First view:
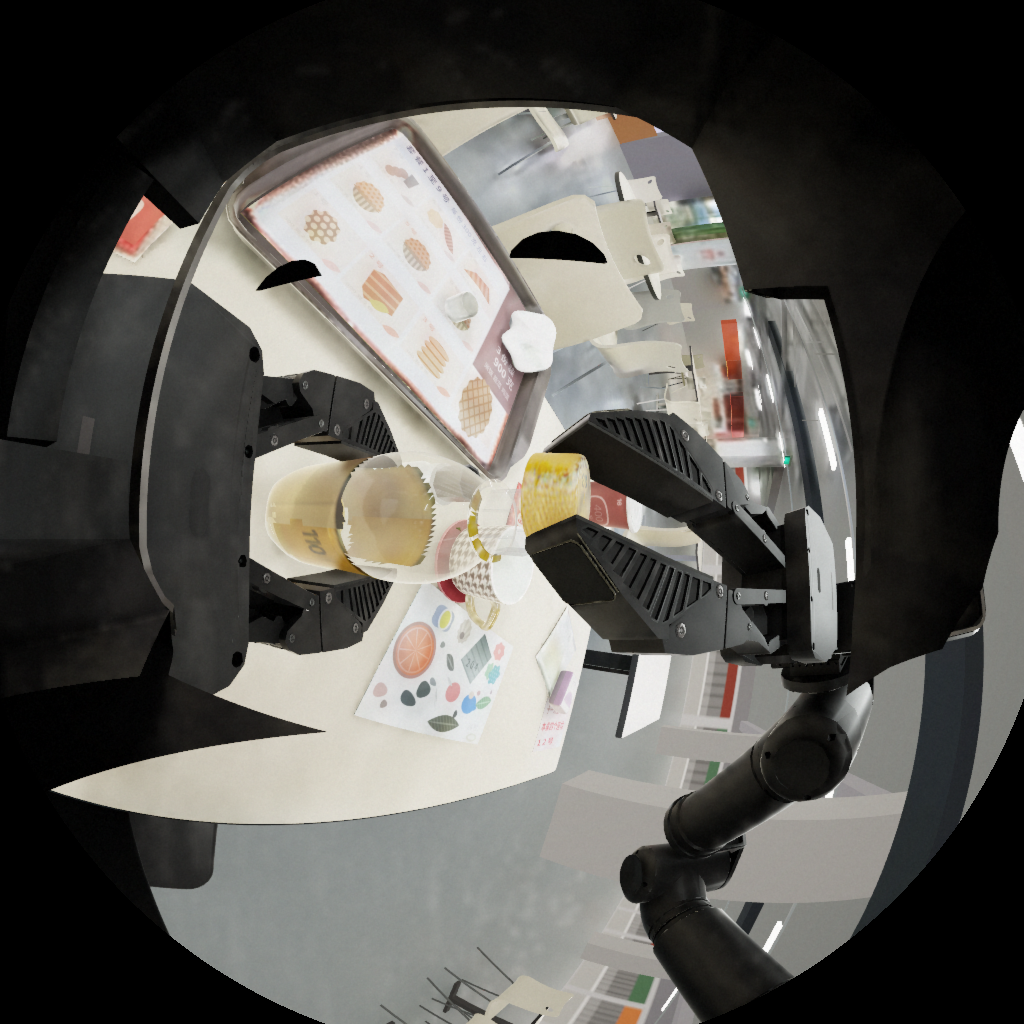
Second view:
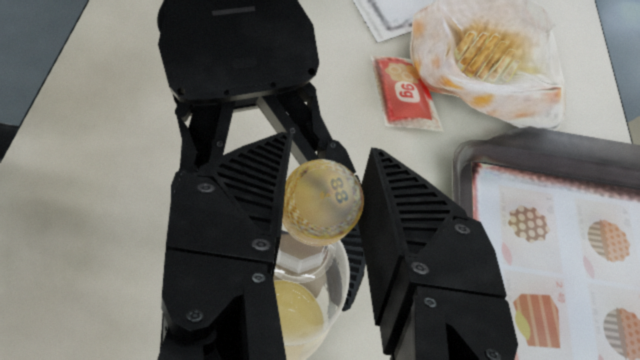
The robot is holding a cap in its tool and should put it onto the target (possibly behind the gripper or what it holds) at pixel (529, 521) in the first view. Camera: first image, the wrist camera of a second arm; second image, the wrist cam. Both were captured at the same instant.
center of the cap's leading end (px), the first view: (535, 498)
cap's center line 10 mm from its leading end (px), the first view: (564, 499)
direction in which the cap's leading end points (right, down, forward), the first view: [-0.94, -0.05, 0.35]
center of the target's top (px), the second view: (301, 232)
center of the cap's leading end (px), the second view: (317, 207)
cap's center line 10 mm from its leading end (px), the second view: (321, 201)
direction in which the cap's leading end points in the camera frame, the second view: [-0.15, 0.28, 0.95]
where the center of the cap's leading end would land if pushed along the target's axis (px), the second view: (316, 213)
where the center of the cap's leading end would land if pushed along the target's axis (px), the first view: (521, 498)

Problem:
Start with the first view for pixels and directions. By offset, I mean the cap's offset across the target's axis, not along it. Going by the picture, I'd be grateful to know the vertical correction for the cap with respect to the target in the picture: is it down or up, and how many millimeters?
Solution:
Down, 8 mm

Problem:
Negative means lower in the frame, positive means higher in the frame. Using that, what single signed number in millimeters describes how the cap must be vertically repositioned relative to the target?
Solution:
-8 mm

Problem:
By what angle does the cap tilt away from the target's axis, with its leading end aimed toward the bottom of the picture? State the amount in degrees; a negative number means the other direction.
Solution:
-2

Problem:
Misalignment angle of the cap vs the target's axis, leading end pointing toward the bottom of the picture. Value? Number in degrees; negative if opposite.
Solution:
-2

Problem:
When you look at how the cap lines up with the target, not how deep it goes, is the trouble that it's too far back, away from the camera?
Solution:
No

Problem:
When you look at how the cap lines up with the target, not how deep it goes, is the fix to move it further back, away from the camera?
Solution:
Yes

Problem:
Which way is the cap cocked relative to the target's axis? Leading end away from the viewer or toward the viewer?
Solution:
toward

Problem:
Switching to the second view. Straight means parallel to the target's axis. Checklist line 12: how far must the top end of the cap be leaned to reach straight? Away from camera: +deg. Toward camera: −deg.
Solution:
11°

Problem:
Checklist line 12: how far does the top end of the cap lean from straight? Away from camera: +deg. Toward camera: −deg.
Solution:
-11°
